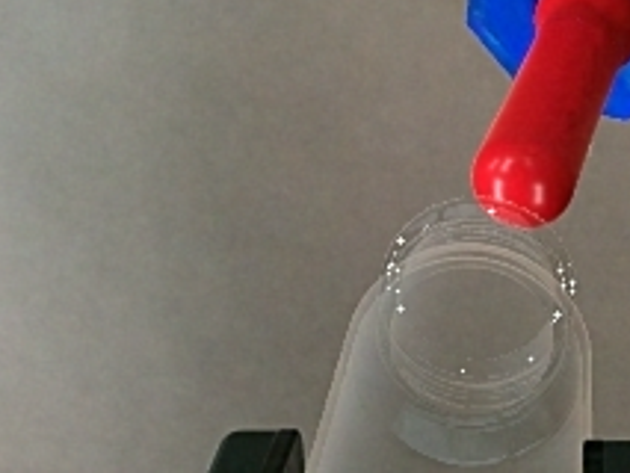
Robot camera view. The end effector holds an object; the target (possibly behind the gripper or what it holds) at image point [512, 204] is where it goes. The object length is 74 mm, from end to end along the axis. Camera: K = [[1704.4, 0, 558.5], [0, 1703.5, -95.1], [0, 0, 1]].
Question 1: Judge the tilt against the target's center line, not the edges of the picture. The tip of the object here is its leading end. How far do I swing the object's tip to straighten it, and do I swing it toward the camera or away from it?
20°, toward the camera
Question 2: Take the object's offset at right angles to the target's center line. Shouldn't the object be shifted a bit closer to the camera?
Yes
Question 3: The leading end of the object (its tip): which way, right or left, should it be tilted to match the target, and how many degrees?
Right, 6°
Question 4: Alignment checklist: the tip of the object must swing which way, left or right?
right
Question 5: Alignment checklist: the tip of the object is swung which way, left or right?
left
